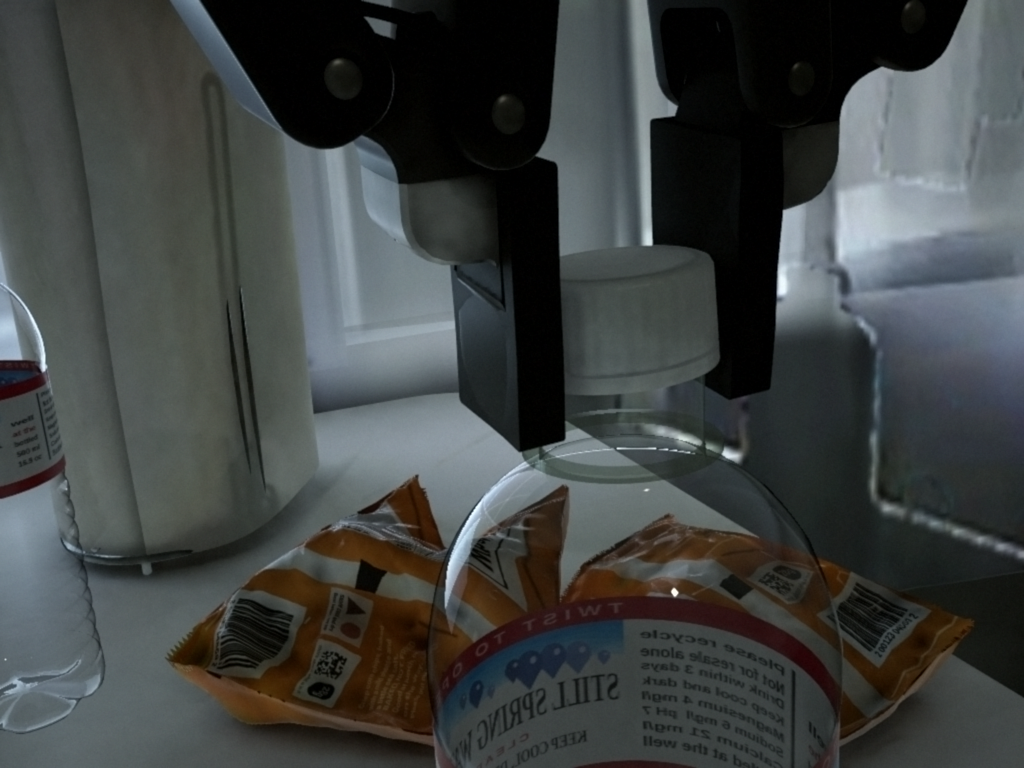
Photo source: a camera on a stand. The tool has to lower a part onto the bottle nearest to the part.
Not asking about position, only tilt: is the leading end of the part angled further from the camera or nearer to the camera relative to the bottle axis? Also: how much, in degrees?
Further, 1.3°
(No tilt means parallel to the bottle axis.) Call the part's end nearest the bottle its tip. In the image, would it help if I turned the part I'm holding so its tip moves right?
No
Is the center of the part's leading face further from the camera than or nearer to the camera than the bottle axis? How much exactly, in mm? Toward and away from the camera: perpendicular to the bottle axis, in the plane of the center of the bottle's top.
Nearer, 0.5 mm
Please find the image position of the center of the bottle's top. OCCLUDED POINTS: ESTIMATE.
(621, 437)
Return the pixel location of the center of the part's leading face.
(619, 363)
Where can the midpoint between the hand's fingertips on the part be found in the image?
(617, 400)
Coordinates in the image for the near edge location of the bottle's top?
(622, 473)
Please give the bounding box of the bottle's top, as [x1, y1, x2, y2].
[521, 406, 723, 473]
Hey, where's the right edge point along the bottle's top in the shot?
(724, 433)
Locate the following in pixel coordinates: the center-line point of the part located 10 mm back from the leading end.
(614, 295)
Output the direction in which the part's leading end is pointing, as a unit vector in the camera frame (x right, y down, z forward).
[0.10, 0.95, 0.29]
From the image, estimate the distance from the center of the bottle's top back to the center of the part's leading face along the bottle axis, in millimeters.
11.3 mm
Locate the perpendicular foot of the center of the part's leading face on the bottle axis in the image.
(618, 362)
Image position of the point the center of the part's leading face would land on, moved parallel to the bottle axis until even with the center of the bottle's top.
(622, 438)
